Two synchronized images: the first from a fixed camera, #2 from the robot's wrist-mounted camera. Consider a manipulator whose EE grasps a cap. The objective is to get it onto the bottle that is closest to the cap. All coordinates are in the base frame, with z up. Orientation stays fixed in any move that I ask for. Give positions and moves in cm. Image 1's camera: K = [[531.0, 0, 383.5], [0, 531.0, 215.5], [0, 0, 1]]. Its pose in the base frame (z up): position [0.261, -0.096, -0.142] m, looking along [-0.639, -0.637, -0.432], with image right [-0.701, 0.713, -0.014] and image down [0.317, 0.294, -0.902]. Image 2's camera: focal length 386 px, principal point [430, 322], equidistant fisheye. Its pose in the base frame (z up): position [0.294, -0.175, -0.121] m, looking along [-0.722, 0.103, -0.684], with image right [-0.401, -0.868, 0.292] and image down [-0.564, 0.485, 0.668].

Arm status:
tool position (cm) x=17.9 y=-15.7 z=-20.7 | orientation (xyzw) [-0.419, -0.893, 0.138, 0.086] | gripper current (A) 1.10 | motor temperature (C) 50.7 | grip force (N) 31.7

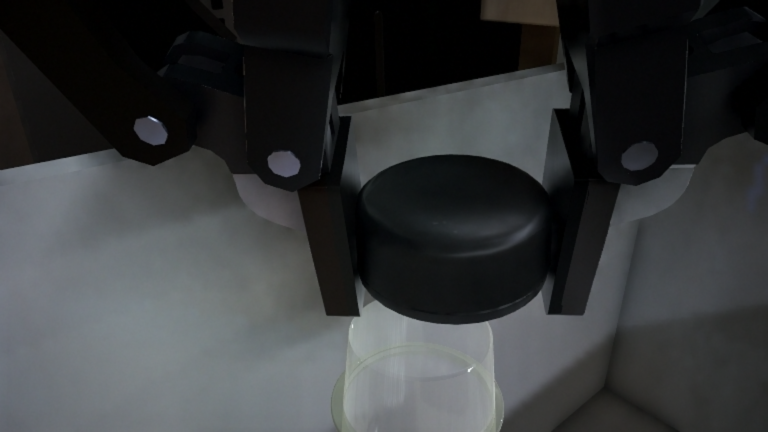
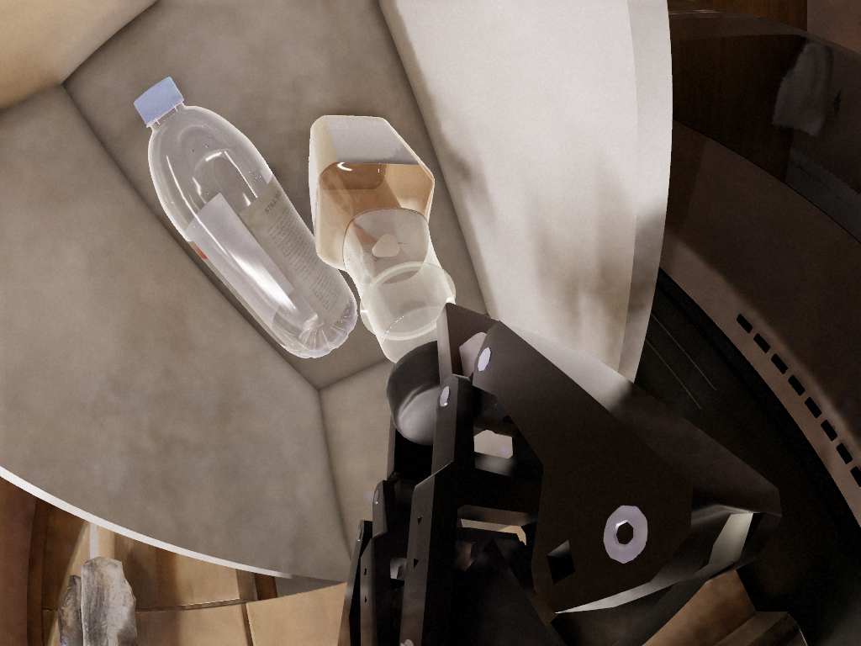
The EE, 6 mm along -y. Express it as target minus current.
x=0.0 y=-0.6 z=0.0
